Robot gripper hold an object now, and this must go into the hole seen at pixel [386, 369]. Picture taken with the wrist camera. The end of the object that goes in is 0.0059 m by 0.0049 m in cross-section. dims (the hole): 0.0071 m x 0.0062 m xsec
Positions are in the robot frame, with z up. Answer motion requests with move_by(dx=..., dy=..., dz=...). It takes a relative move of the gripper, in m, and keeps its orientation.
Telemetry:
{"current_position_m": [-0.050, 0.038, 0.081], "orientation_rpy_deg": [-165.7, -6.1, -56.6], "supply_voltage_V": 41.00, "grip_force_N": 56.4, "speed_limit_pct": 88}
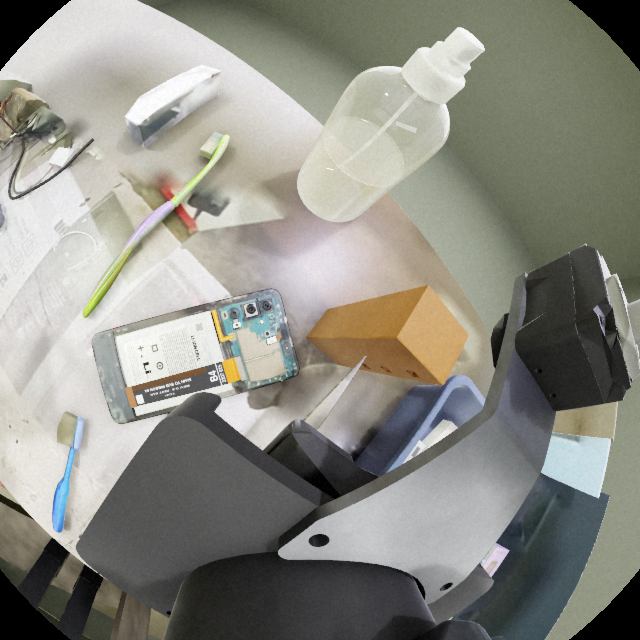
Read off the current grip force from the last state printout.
56.4 N
